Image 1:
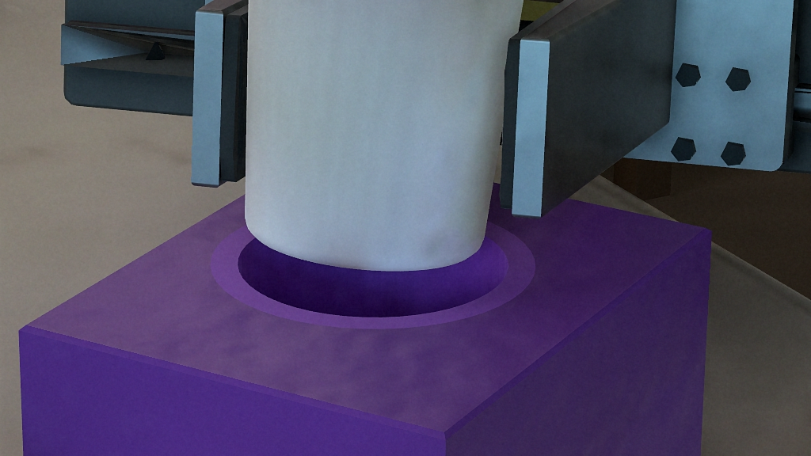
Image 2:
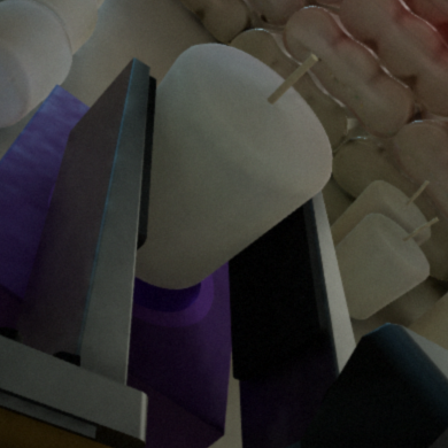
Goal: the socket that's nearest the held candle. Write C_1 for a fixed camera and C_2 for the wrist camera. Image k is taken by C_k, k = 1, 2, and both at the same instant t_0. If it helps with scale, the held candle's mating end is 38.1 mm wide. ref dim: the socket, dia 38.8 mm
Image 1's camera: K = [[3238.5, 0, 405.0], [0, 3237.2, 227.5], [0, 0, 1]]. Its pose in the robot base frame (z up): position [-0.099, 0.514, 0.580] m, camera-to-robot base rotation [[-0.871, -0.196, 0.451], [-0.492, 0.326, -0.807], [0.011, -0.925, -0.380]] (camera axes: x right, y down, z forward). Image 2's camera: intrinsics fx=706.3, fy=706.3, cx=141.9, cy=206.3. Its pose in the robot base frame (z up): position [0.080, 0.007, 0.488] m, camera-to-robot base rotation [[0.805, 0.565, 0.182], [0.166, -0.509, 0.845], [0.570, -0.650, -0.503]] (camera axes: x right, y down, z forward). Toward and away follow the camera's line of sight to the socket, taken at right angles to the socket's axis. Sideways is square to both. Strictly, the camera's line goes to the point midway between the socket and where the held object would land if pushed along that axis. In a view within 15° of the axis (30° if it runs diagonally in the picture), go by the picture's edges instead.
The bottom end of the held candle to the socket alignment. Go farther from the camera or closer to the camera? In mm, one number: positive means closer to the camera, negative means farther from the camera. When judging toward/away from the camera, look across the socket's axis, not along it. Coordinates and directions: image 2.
2
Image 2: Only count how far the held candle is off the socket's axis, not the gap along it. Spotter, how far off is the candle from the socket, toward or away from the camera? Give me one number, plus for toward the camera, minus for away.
-2 mm
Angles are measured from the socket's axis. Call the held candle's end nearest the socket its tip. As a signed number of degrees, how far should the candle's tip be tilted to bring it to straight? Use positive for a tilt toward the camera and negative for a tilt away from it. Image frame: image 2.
+8°
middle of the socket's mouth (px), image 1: x=373, y=262
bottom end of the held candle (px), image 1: x=363, y=239
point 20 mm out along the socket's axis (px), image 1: x=374, y=132
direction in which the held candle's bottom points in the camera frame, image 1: [-0.09, 0.96, 0.27]
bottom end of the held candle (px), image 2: x=148, y=229
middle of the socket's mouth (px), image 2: x=135, y=243
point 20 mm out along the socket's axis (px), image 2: x=186, y=186
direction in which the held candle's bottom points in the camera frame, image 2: [-0.53, 0.58, 0.62]
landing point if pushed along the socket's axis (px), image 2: x=138, y=240
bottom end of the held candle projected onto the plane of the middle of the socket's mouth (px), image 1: x=363, y=265
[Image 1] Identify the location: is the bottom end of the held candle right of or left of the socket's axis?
left
